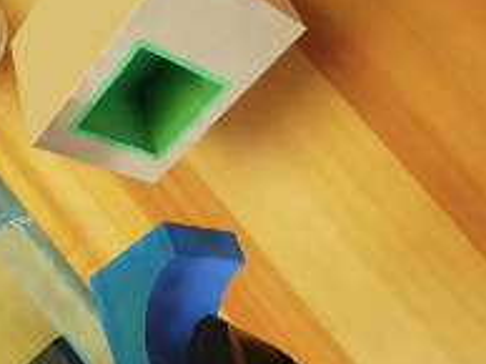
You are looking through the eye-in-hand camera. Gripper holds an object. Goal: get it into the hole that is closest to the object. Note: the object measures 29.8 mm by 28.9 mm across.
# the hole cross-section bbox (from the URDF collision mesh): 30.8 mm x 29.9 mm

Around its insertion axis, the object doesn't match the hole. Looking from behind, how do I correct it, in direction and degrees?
Counter-clockwise by 4°
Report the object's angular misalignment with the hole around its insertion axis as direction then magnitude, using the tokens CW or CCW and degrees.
CW 4
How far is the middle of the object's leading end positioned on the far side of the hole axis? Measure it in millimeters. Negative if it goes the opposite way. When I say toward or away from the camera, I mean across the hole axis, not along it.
15.4
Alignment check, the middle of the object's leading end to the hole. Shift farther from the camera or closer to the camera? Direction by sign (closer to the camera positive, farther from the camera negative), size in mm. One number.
15.4
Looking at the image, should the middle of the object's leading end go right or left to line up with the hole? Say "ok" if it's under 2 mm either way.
Right
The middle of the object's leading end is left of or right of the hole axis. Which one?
Left
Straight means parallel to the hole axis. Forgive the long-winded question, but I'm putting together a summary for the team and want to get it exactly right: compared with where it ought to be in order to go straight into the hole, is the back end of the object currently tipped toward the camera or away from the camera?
Away
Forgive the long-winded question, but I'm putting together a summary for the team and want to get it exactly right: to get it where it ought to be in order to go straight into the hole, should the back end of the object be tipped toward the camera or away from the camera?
Toward
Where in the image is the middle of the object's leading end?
(162, 253)
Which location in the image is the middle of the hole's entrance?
(150, 106)
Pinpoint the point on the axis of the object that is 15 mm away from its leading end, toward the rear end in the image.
(180, 305)
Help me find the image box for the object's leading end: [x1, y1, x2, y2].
[86, 218, 235, 281]
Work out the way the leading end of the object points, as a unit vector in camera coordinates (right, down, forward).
[-0.33, -0.84, 0.43]
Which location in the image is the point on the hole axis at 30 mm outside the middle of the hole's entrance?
(179, 189)
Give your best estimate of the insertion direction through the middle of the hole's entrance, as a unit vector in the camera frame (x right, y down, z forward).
[-0.26, -0.79, 0.56]
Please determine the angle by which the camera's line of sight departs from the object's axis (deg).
68
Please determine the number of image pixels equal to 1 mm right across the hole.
3.6
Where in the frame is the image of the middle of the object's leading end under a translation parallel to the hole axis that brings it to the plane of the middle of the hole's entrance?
(131, 151)
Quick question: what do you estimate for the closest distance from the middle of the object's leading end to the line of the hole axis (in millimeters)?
18.0
